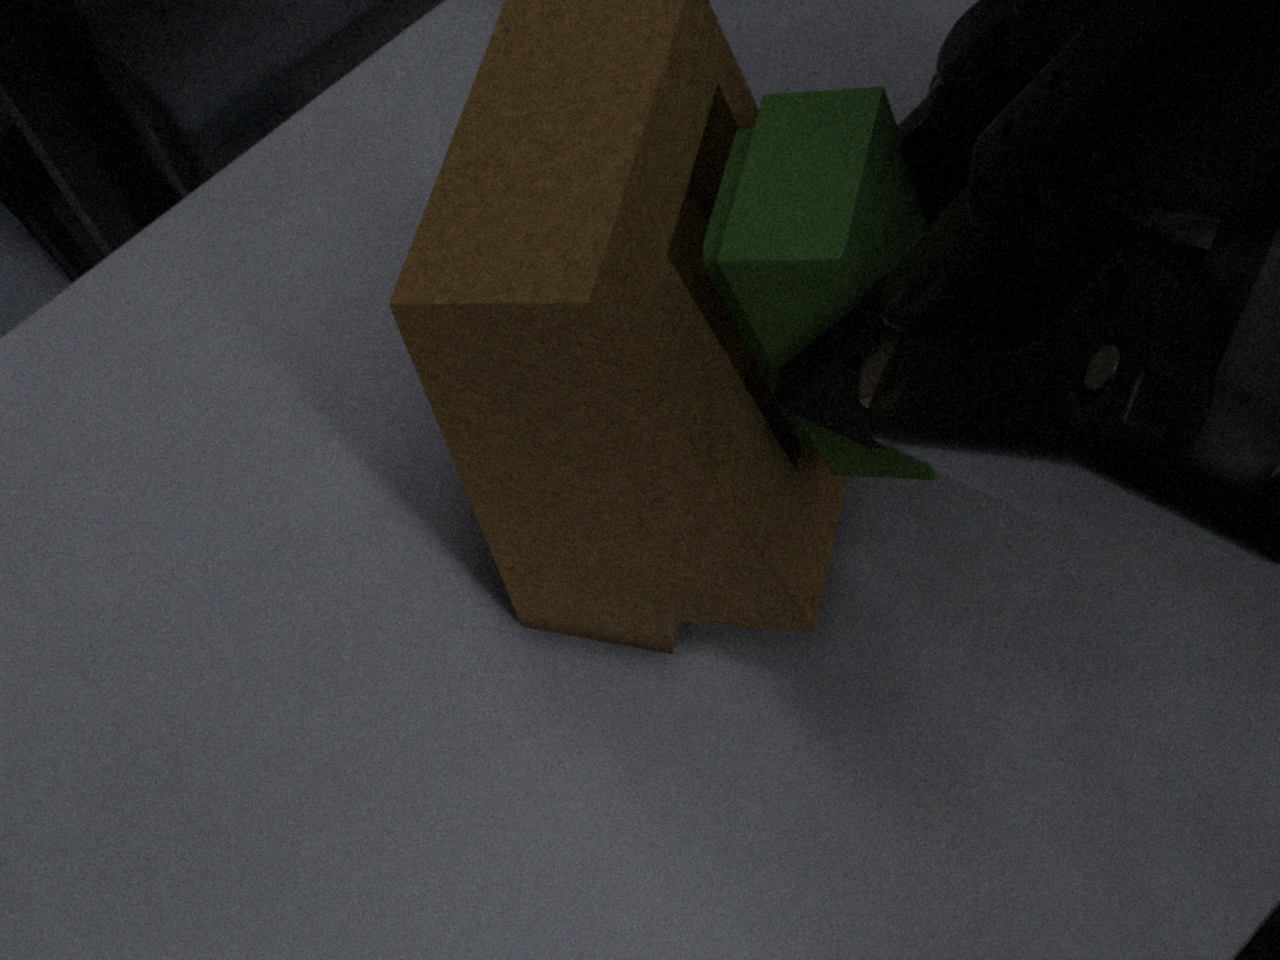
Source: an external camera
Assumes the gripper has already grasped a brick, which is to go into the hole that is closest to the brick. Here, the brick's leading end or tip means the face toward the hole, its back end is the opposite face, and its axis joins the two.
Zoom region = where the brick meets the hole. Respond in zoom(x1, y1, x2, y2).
zoom(460, 0, 1140, 680)
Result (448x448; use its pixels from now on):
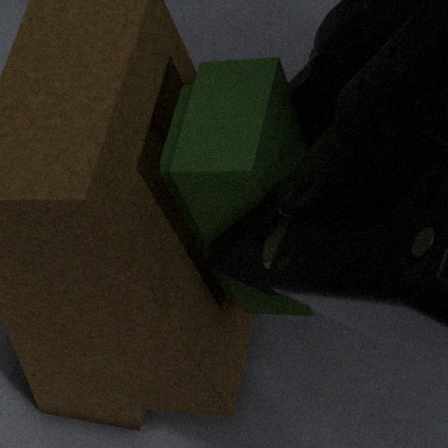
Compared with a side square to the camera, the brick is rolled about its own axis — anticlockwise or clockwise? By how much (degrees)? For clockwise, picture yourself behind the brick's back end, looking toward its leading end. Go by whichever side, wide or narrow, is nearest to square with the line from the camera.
Clockwise, 35°
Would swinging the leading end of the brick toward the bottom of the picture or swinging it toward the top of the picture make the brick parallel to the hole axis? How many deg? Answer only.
0°
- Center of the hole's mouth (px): (197, 192)
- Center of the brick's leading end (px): (206, 197)
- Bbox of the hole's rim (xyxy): [136, 55, 244, 310]
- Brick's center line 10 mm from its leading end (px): (243, 196)
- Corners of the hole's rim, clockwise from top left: (169, 55), (244, 210), (221, 310), (136, 168)
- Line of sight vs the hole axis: 68°
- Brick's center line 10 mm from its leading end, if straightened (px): (243, 196)
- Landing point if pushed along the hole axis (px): (199, 197)
